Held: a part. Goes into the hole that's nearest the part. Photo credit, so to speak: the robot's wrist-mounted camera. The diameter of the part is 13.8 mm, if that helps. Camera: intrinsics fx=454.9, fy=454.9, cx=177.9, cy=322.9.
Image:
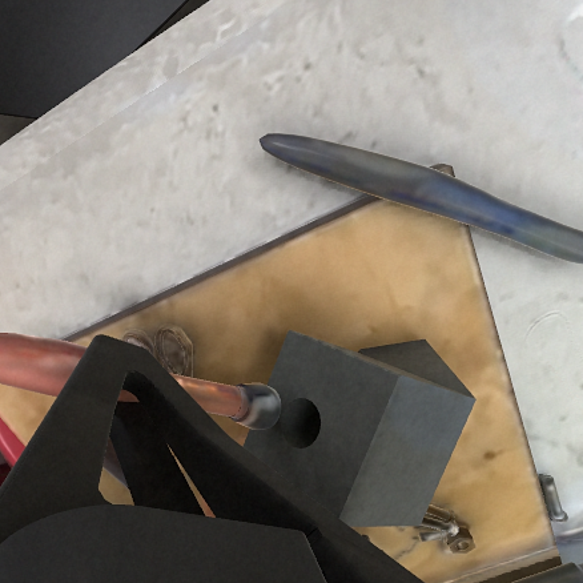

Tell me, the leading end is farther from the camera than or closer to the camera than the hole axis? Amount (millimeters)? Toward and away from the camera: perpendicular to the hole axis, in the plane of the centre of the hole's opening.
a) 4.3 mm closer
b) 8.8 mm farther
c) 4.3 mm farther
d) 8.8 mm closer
b

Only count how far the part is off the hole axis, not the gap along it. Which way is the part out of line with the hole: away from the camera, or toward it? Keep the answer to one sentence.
It is out of line away from the camera.

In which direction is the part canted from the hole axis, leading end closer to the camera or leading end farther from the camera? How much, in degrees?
closer, 1°
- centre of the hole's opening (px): [300, 422]
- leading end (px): [269, 408]
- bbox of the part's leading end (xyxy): [256, 389, 284, 428]
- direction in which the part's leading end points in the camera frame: [0.82, 0.23, 0.53]
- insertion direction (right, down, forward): [0.81, 0.24, 0.54]
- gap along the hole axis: 4.1 mm
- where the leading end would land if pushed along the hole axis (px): [278, 410]
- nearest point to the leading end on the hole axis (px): [290, 421]
